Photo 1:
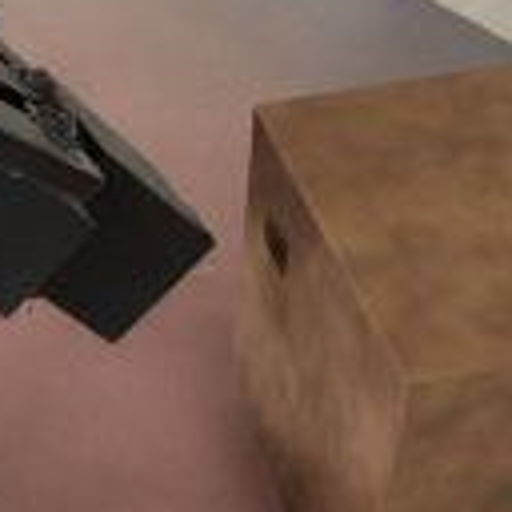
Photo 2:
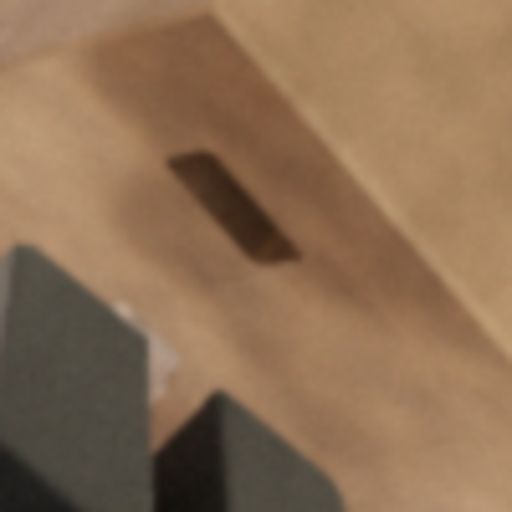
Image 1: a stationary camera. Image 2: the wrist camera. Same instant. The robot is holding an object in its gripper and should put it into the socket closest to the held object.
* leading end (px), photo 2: (146, 329)
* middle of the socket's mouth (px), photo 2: (233, 208)
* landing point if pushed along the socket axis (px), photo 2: (240, 214)
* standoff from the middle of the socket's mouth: 7.5 mm
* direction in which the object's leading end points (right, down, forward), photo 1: [0.97, -0.20, 0.15]

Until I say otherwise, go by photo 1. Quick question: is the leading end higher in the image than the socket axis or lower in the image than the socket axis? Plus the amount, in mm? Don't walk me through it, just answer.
0.1 mm lower
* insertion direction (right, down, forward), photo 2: [0.58, -0.65, 0.49]
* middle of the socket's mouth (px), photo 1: (275, 244)
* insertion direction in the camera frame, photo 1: [0.98, -0.17, 0.06]
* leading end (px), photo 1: (210, 256)
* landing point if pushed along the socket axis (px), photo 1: (276, 245)
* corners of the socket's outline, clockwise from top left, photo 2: (161, 159), (210, 149), (306, 259), (255, 266)

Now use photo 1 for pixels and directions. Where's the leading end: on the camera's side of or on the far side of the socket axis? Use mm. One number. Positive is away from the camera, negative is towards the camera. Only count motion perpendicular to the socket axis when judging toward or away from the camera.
-0.4

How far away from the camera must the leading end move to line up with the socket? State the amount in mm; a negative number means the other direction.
0.4

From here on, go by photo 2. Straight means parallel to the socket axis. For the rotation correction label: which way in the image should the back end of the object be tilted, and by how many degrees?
Left, 6°

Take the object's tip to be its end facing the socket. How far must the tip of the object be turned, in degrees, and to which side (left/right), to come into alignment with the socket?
6 degrees, right
